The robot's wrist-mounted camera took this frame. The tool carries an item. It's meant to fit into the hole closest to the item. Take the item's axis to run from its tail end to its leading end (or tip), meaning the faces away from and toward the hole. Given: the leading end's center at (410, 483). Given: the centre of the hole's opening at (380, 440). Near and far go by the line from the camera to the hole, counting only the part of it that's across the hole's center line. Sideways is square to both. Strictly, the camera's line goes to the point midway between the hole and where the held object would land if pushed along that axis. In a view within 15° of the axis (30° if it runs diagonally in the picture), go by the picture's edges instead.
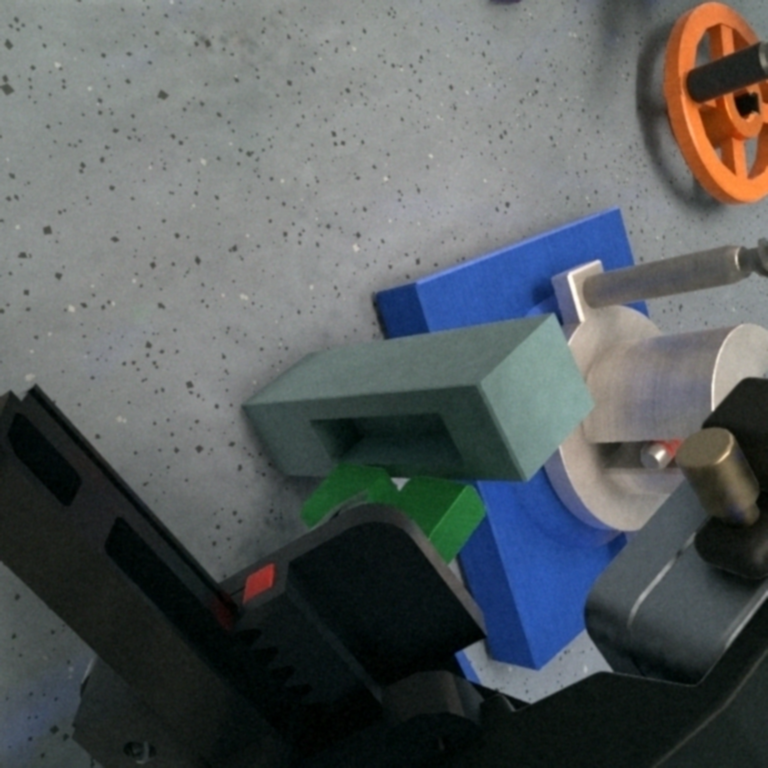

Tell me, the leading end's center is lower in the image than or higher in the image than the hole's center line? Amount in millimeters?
Lower, 13 mm
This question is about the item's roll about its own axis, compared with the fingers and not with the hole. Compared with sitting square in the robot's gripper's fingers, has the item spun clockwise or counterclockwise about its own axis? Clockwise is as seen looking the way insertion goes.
Clockwise
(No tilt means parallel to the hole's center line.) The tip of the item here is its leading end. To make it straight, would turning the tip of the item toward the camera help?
No
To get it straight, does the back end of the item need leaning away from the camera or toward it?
Toward the camera
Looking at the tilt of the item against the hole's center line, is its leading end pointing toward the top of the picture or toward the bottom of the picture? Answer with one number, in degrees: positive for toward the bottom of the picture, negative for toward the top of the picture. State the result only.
-6
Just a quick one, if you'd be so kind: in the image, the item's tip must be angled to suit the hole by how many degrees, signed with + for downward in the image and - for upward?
+6°
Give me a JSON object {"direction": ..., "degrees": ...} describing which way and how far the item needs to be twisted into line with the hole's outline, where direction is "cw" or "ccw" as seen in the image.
{"direction": "ccw", "degrees": 6}
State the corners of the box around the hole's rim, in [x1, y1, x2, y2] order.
[308, 412, 465, 464]
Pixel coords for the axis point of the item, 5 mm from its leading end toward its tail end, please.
(398, 497)
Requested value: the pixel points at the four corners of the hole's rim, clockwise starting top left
(308, 419), (438, 412), (465, 464), (333, 463)
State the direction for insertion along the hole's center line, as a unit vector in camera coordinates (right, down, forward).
[0.63, -0.53, 0.57]
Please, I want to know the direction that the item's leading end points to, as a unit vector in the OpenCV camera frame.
[0.59, -0.66, 0.47]
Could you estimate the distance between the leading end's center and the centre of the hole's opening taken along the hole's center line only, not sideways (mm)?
2 mm
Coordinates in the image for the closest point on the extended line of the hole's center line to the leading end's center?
(374, 446)
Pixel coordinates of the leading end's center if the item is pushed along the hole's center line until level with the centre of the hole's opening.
(416, 477)
